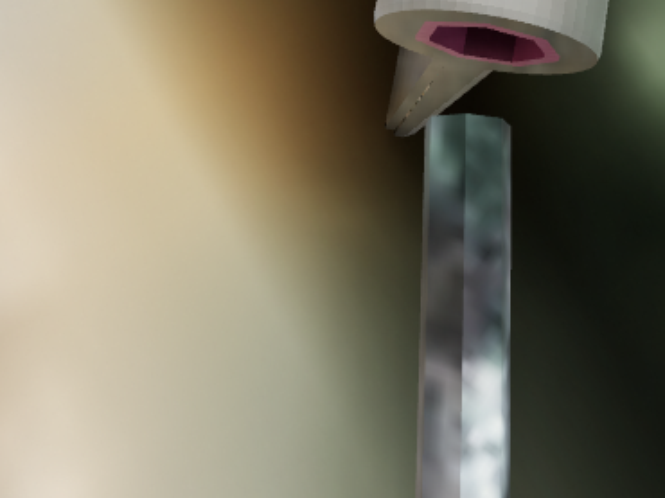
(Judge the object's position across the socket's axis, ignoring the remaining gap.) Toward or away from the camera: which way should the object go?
Toward the camera
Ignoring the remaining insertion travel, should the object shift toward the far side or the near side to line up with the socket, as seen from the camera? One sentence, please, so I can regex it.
It should shift toward the near side.
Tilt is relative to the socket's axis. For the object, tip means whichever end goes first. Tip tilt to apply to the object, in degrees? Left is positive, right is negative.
-8.4°
